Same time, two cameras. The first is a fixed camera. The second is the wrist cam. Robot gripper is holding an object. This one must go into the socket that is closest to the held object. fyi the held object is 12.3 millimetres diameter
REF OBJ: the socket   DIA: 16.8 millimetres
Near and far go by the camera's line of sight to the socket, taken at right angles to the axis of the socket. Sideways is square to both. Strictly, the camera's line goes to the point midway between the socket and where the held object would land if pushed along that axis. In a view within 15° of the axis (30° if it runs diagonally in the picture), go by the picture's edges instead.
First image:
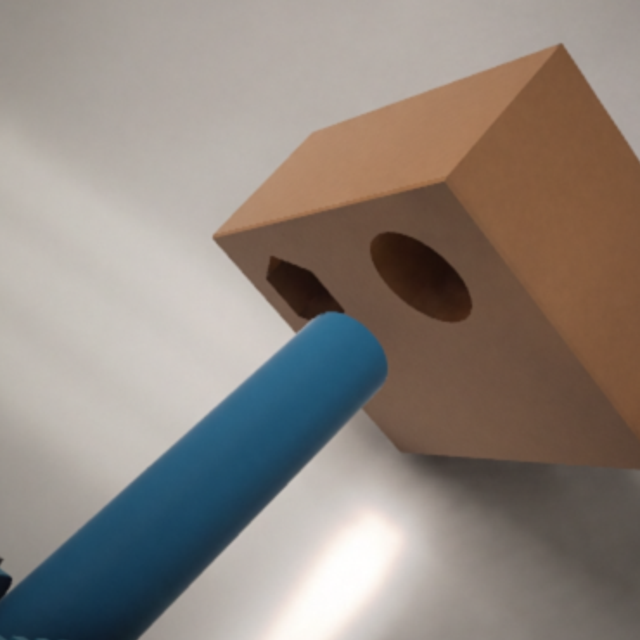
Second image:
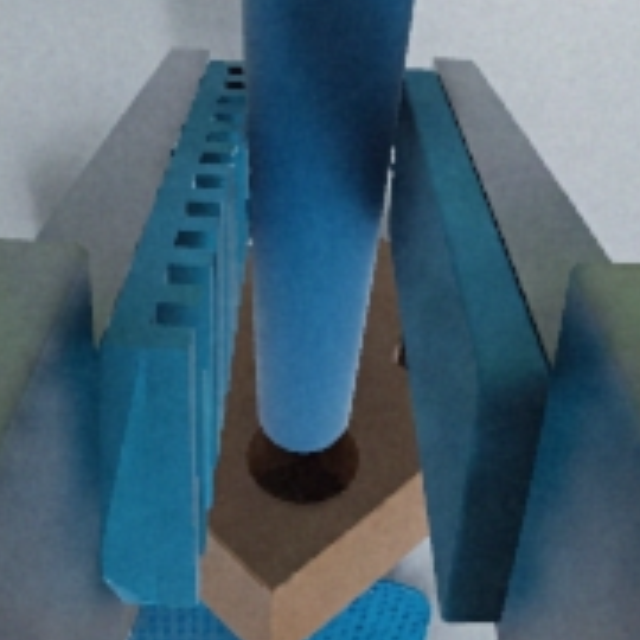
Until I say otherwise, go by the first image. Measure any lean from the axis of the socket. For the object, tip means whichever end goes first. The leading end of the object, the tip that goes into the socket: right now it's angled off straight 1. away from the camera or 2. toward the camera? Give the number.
1
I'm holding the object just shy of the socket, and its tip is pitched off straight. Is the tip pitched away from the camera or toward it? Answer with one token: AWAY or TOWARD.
AWAY
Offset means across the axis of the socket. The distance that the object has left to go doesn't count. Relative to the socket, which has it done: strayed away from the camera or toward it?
toward
